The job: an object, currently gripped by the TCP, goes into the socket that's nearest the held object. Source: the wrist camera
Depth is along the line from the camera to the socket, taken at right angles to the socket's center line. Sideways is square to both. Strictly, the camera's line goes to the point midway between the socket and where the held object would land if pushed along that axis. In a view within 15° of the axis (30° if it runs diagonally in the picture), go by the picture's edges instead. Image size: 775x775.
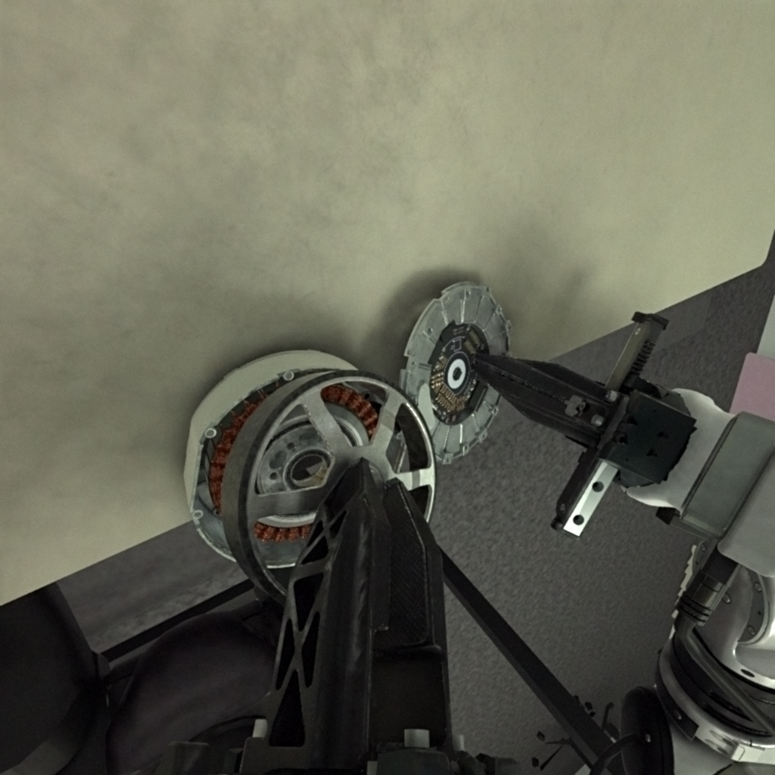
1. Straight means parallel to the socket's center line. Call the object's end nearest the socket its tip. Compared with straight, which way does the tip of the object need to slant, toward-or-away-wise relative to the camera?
Toward the camera
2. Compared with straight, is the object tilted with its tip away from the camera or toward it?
It's tilted with its tip away from the camera.
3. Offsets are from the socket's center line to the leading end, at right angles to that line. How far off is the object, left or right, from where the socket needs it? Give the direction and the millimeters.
1.4 mm right
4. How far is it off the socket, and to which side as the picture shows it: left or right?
1.4 mm to the right
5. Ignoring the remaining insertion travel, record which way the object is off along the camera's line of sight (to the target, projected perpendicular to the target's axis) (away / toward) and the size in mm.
Toward, 2.3 mm
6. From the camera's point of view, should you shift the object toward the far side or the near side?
The far side
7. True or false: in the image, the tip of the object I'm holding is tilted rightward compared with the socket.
False
